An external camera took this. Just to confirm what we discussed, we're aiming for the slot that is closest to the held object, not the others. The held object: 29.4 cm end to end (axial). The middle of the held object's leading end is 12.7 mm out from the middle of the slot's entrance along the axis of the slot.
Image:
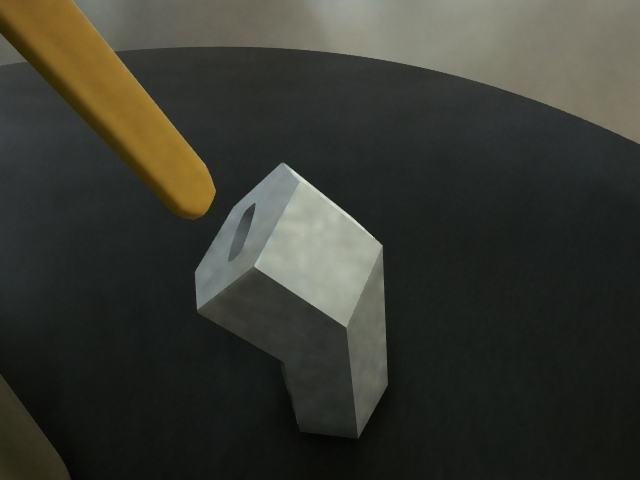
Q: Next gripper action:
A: Tilt the held object's back end 12° toward the bottom of the picture and 10° away from the viewer, pivoting on its leading end. Then guide it straight in.
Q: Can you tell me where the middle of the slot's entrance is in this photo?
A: (242, 231)
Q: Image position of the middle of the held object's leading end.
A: (204, 204)
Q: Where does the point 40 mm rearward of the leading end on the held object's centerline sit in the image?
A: (87, 76)
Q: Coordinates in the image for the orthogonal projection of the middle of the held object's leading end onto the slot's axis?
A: (203, 205)
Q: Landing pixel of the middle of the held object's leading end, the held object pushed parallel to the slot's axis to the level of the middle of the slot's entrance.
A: (242, 230)
